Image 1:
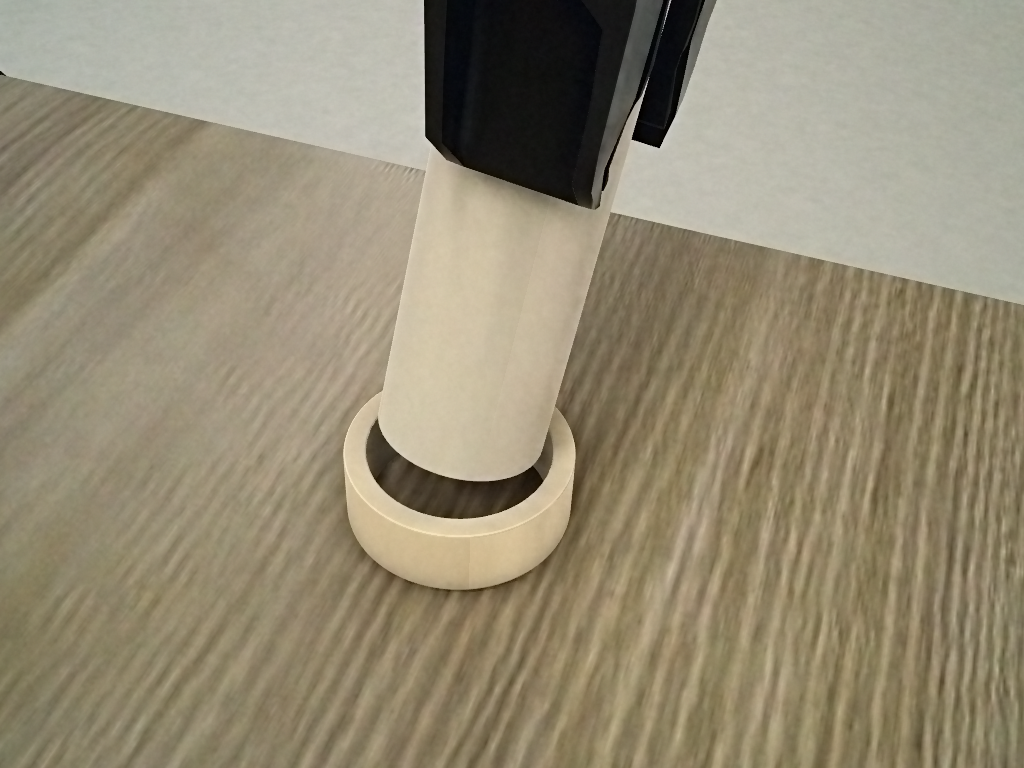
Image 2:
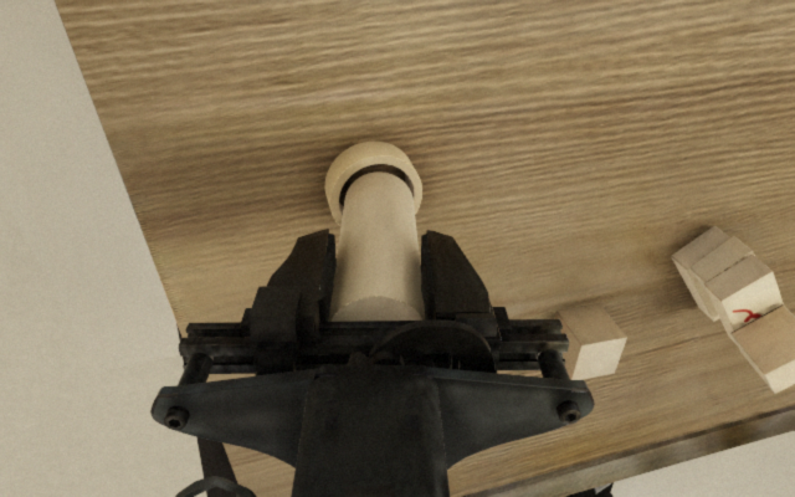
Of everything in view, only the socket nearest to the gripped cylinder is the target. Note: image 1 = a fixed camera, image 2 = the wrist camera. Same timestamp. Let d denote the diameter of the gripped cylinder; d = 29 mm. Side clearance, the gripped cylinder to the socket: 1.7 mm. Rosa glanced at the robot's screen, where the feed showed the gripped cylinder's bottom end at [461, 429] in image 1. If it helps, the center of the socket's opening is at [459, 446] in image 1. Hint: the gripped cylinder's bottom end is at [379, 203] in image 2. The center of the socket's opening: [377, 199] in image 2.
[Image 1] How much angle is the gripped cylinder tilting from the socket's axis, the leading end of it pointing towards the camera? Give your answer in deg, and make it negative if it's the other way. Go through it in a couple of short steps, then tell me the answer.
If it were straight, the gripped cylinder would be seen about 45° from end-on
It's seen about 55° from end-on
Its rear end leans 55 - 45 = 10° further from the camera, so its leading end points nearer to the camera
=> 10

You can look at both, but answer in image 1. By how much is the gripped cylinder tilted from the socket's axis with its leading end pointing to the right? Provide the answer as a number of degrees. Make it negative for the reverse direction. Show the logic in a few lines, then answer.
Leading end at [461, 429]
30 mm back along its center line: [497, 279]
If it were straight, that would be at [462, 294]
The difference has a component of 35.0 px to the right
At about 6.32 px/mm, that's 35.0 / 6.32 = 5.5 mm
Its rear end leans asin(5.5 / 30) = 11° that way, so its leading end points to the left
=> -11

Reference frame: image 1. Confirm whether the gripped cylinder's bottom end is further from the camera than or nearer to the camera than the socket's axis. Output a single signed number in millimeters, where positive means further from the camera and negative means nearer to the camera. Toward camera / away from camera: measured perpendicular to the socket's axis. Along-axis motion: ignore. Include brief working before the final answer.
Image 1: leading end at [461, 429], socket at [459, 446]
Image 2: leading end at [379, 203], socket at [377, 199]
Let g be the gap along the axis, d the offset away from image 1's camera, and s the offset to the right in image 1
s ≈ 0.2 mm
In image 1 it looks 3.0 mm out along the axis: 0.69 g + 0.72 d = 3.0
In image 2 it looks -0.1 mm across the axis (right is positive): -1.0 d - 0.06 s = -0.1
Solving: g = 4.3 mm, d = 0.1 mm
=> 0.1
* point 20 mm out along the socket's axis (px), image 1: [460, 362]
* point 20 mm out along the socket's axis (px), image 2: [388, 223]
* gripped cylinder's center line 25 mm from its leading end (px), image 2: [378, 231]
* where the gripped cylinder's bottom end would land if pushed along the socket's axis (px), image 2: [376, 198]
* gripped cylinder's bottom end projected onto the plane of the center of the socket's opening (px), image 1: [460, 446]

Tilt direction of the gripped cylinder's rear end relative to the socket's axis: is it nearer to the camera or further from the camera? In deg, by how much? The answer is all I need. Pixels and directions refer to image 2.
nearer, 10°

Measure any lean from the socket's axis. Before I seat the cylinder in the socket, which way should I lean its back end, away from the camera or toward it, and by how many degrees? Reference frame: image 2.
Away from the camera, by 10 degrees.
